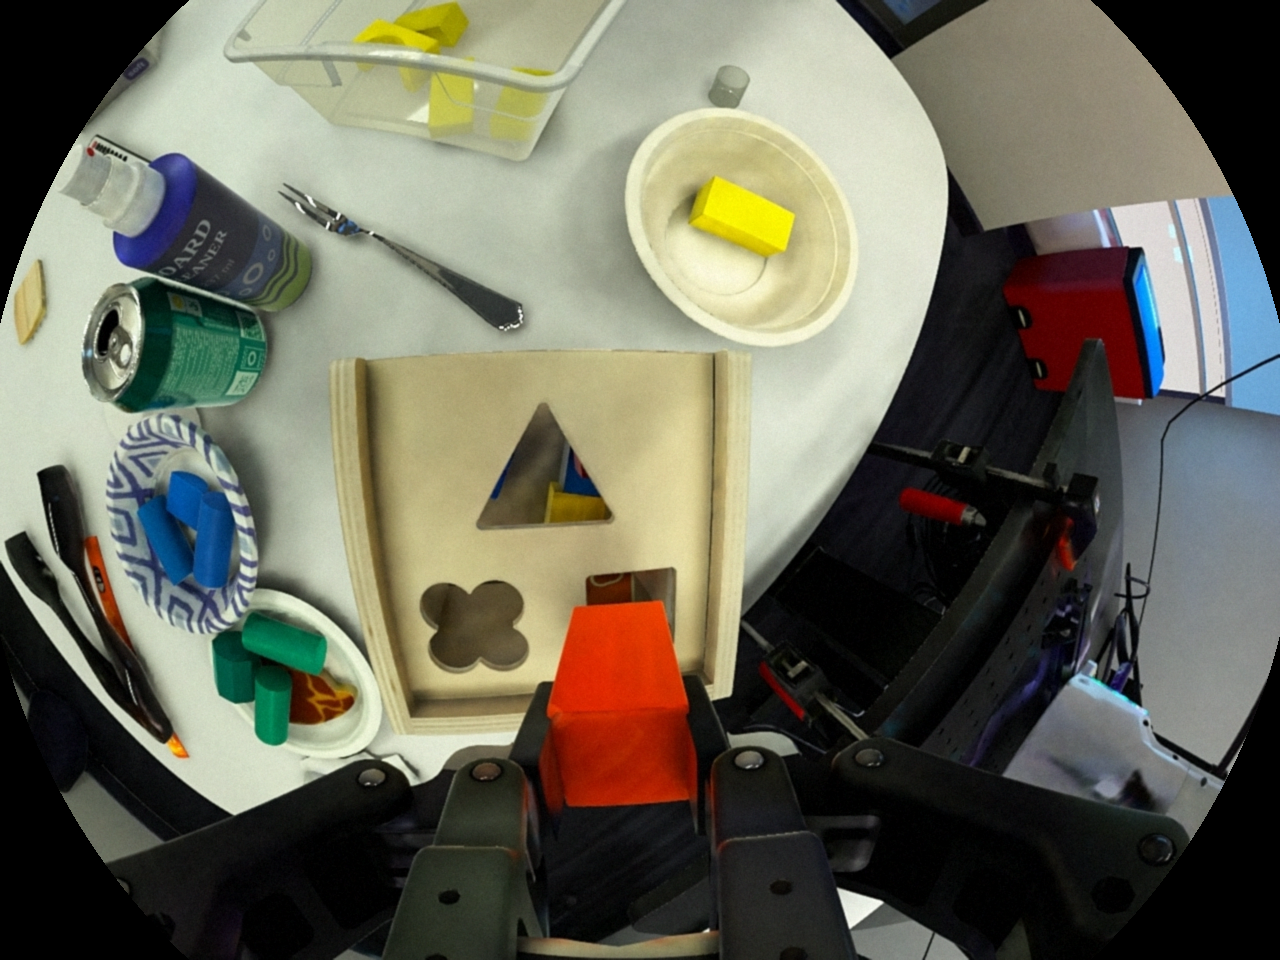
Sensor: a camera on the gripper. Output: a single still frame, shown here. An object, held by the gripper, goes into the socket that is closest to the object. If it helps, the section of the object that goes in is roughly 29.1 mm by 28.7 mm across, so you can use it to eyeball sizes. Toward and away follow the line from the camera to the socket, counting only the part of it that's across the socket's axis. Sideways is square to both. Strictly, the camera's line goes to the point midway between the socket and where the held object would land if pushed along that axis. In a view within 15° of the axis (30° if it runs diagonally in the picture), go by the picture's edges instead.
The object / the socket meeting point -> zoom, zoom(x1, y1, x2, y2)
zoom(480, 500, 820, 840)
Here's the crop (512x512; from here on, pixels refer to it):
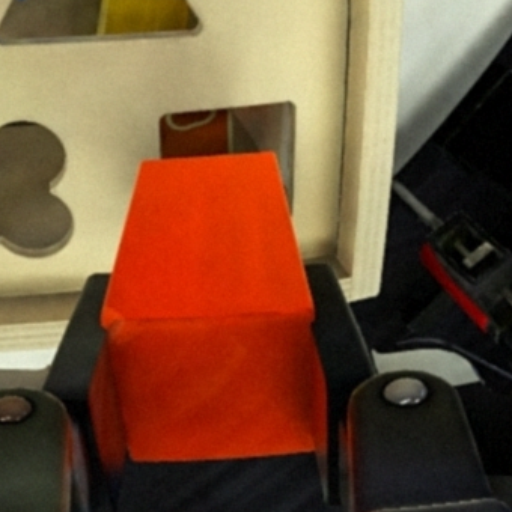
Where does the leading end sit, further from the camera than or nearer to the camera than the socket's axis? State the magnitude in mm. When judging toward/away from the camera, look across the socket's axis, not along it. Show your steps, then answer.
Leading end at (213, 214), socket at (229, 171)
Gap along the axis ≈ 23.8 mm
Pushed straight in, it lands at (191, 167)
Its miss has a component of 19.9 px nearer to the camera
Scale that way ≈ 3.42 px/mm
Offset = 19.9 / 3.42 = 5.8 mm
So: nearer, 5.8 mm
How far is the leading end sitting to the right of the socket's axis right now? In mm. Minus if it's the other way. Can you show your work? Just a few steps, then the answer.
Leading end at (213, 214), socket at (229, 171)
Gap along the axis ≈ 23.8 mm
Pushed straight in, it lands at (191, 167)
Its miss has a component of 32.4 px to the left
Scale that way ≈ 3.96 px/mm
Offset = 32.4 / 3.96 = 8.2 mm
So: -8.2
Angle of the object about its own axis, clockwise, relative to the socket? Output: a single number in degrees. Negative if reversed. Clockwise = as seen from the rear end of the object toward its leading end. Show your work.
Across its leading end, its midline runs from (148, 219) to (278, 209)
Matched to the socket, that would run from (147, 215) to (278, 212)
So it's rolled about 3° anticlockwise
So: -3
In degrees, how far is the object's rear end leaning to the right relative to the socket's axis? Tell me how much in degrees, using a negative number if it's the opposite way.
-10
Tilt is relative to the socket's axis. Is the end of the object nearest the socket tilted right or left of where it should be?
right
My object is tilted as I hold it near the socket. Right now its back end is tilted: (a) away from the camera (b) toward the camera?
b
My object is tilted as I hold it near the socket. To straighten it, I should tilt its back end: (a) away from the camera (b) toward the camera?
a
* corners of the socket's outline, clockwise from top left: (158, 114), (296, 100), (292, 219), (165, 236)
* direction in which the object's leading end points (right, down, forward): [-0.05, -0.10, 0.99]
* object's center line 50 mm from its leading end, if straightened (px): (285, 365)
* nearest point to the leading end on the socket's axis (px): (256, 217)
